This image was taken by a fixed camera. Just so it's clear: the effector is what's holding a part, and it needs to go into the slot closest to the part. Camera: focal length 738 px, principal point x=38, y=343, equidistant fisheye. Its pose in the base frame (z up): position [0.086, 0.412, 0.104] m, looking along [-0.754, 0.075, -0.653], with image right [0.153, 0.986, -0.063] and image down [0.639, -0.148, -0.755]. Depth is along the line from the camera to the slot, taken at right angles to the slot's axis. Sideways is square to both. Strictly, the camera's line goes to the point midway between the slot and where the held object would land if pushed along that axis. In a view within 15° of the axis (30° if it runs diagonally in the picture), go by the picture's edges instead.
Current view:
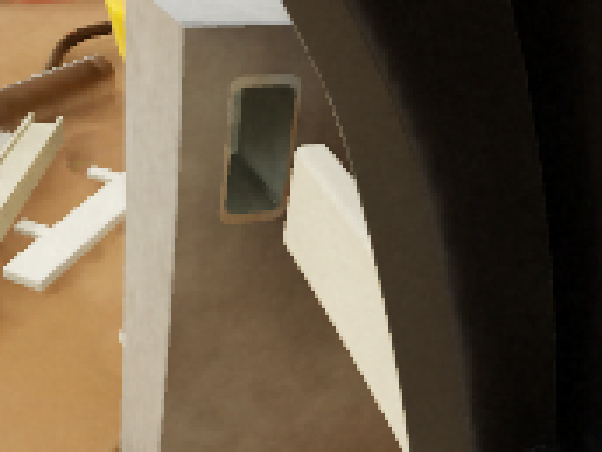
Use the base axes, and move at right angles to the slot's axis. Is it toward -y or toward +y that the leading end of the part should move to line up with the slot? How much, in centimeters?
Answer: -y, 0.04 cm

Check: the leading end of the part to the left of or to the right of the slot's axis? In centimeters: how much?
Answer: right, 0.05 cm

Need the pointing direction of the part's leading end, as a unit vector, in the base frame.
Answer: [-1.00, 0.01, 0.09]

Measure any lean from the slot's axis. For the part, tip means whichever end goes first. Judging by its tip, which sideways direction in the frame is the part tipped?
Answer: Right

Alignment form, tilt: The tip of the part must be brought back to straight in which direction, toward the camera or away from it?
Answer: The tip must be brought back 3° away from the camera.

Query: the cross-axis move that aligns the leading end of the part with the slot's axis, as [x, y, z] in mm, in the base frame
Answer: [0.0, -0.4, -0.2]

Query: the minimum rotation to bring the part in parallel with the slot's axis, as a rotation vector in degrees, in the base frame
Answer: [0, -5, 1]

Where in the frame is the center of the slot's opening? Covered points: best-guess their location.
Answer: x=260, y=151

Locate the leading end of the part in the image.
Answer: x=302, y=192

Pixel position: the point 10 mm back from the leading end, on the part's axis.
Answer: x=347, y=257

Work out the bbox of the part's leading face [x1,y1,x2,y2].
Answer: [280, 140, 325, 241]

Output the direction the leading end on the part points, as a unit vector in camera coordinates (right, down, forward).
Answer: [-0.15, -0.70, 0.69]

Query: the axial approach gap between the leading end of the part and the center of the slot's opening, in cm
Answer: 0.96 cm

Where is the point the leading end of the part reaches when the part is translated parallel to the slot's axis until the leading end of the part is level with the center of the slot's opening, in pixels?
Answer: x=263, y=149

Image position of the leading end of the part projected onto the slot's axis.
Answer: x=298, y=195

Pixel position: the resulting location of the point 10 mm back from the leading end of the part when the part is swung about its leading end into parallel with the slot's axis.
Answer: x=350, y=249
